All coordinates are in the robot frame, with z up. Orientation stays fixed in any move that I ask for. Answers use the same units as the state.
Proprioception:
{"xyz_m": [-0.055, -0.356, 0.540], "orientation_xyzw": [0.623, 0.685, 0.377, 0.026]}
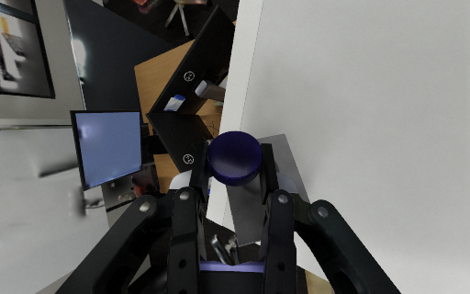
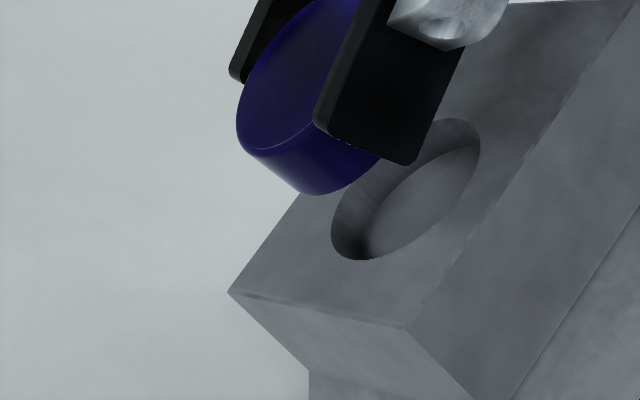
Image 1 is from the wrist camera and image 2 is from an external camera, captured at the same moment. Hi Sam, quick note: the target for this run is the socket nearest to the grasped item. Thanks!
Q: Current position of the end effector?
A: [-0.055, -0.356, 0.540]
